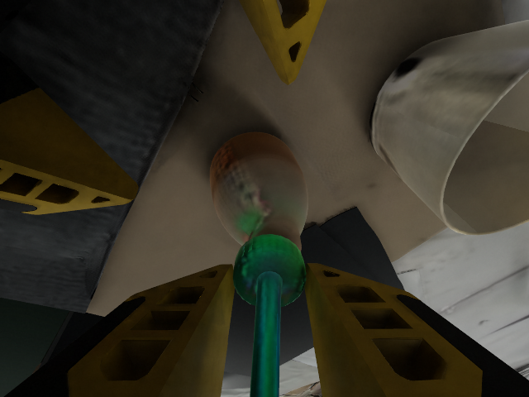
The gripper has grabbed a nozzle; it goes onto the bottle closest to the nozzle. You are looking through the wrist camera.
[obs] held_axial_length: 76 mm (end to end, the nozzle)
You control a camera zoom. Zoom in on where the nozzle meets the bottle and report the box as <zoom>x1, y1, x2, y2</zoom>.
<zoom>190, 137, 450, 397</zoom>
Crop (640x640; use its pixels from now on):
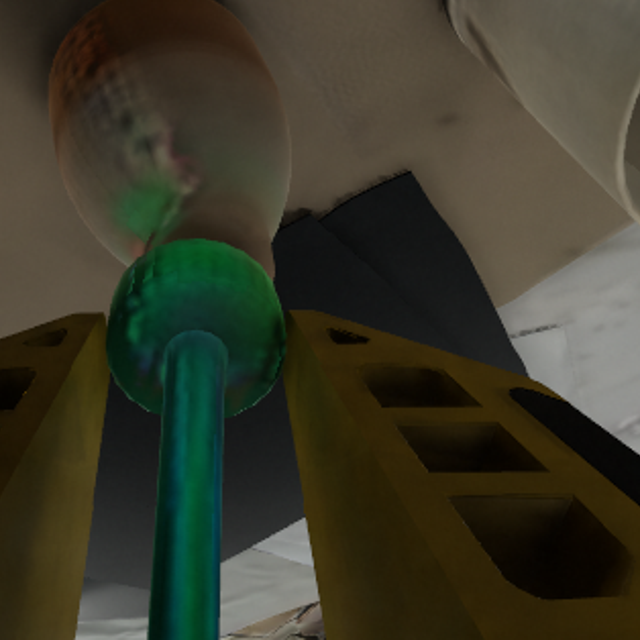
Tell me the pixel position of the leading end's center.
[195, 311]
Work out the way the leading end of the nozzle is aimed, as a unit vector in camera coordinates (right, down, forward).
[0.02, -0.31, 0.95]
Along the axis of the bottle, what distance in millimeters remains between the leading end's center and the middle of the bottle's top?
6.1 mm
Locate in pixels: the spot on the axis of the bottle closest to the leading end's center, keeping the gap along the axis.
[224, 307]
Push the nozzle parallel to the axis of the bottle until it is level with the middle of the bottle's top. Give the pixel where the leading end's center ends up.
[189, 287]
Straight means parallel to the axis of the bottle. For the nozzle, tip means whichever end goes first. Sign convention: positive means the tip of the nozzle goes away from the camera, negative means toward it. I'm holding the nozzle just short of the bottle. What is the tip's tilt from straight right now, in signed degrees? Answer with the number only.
19
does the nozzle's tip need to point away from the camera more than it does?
no
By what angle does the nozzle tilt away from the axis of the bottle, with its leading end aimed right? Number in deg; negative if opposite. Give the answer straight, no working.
7
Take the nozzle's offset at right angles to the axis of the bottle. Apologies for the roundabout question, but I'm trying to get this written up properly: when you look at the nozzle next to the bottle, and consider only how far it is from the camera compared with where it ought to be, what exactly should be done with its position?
Move it farther from the camera
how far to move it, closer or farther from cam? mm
farther, 1.3 mm
